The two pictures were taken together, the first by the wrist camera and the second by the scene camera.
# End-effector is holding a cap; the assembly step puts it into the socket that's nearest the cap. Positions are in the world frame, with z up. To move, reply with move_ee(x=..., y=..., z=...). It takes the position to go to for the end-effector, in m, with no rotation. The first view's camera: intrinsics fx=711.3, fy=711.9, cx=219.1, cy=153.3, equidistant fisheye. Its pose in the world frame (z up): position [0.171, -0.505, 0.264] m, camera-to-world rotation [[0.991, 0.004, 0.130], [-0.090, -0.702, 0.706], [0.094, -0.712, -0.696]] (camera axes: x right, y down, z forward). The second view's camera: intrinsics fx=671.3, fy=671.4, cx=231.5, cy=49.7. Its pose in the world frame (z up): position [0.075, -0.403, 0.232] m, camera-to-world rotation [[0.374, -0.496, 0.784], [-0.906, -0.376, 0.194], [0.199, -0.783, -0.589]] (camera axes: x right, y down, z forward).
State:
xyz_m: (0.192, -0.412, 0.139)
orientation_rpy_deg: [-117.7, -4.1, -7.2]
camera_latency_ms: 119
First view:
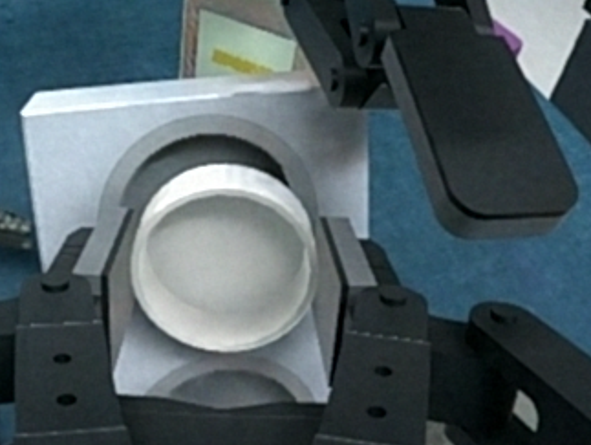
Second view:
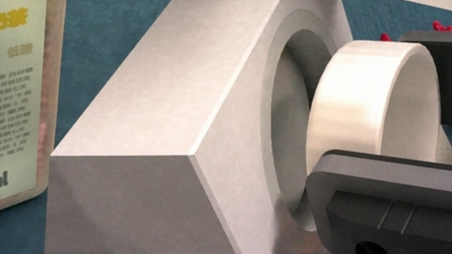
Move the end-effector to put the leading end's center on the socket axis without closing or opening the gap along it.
move_ee(x=0.189, y=-0.411, z=0.141)
